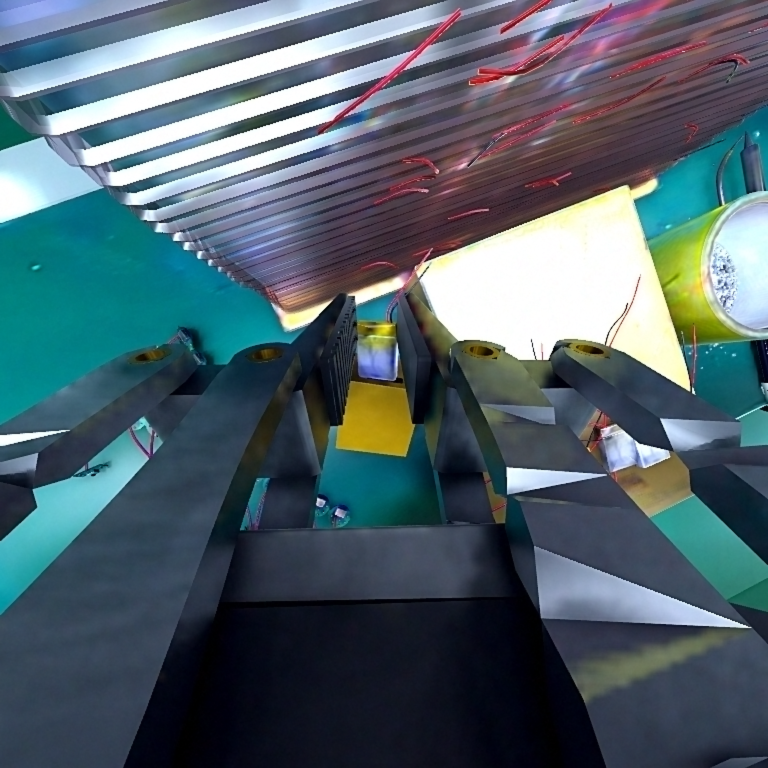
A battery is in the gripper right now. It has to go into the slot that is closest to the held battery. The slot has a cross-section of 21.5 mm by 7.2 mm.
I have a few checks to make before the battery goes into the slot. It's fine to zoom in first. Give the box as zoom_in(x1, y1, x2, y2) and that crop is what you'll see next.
zoom_in(280, 180, 530, 430)
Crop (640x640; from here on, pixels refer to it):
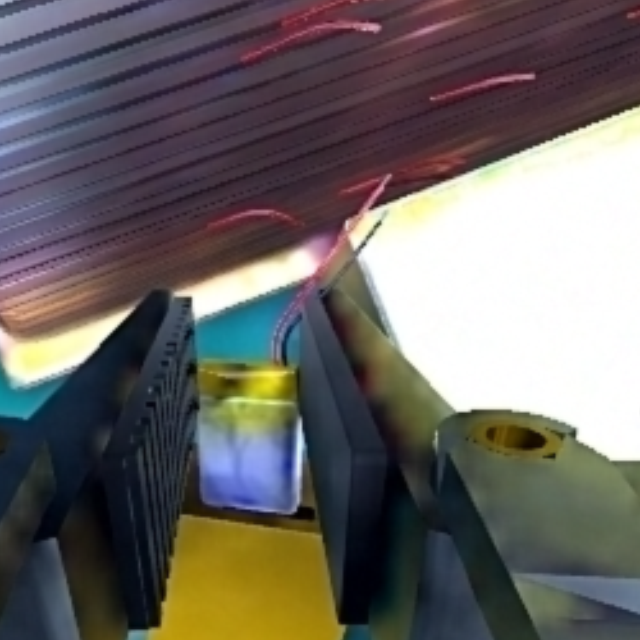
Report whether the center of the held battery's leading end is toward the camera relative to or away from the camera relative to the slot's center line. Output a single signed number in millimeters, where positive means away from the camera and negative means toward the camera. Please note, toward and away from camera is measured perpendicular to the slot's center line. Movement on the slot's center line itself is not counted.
-3.9
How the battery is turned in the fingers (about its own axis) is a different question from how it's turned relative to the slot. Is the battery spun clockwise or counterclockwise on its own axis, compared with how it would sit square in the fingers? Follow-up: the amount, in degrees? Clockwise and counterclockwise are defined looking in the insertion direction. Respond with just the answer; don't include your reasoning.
Clockwise, 15 degrees
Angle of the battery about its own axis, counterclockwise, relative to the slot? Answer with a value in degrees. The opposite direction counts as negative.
-14
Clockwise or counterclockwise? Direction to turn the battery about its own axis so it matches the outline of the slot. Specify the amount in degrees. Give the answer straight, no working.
Counterclockwise, 14 degrees
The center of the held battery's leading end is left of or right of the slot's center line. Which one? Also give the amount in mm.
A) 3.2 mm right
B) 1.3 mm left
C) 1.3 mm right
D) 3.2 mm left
D
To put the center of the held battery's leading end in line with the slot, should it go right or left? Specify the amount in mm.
Right, 3.2 mm
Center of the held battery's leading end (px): (250, 505)
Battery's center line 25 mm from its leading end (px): (248, 385)
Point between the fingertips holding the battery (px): (247, 355)
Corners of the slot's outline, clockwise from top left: (217, 492), (313, 507), (316, 522), (214, 507)
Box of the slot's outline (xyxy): [214, 492, 316, 522]
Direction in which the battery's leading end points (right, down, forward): [0.01, 0.88, 0.48]
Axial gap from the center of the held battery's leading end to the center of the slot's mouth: 1.7 mm
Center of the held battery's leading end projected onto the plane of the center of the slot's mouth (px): (249, 512)
